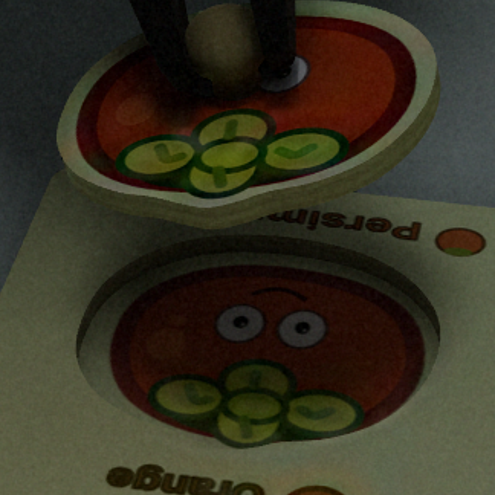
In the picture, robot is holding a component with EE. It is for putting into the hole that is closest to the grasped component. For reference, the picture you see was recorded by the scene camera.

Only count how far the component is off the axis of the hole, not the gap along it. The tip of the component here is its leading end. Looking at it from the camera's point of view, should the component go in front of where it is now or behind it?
front

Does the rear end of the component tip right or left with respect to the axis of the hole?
Left

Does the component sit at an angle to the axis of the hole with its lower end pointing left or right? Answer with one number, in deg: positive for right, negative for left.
11

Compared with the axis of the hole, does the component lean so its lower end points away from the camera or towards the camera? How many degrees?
Towards, 1°
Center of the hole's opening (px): (258, 333)
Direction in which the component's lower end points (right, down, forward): [0.16, 0.70, 0.69]
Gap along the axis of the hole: 38.7 mm
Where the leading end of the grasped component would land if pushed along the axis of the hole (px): (260, 324)
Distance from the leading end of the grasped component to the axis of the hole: 2.1 mm
